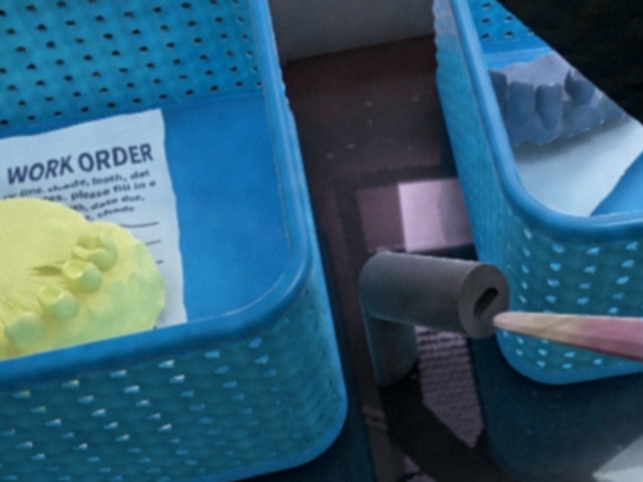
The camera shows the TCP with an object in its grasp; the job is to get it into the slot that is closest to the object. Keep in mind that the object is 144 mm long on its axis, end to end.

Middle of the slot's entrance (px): (484, 301)
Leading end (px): (495, 318)
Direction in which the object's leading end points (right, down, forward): [-0.70, -0.10, 0.71]
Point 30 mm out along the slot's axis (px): (618, 322)
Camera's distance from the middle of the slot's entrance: 14.3 cm
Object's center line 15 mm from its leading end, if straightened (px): (558, 329)
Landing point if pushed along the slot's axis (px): (484, 316)
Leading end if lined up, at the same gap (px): (494, 302)

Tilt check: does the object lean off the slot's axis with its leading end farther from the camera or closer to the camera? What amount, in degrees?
1° farther

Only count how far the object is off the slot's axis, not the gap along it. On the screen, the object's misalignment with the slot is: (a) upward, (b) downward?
(b) downward

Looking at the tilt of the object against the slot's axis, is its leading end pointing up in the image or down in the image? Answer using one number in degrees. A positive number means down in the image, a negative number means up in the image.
+1
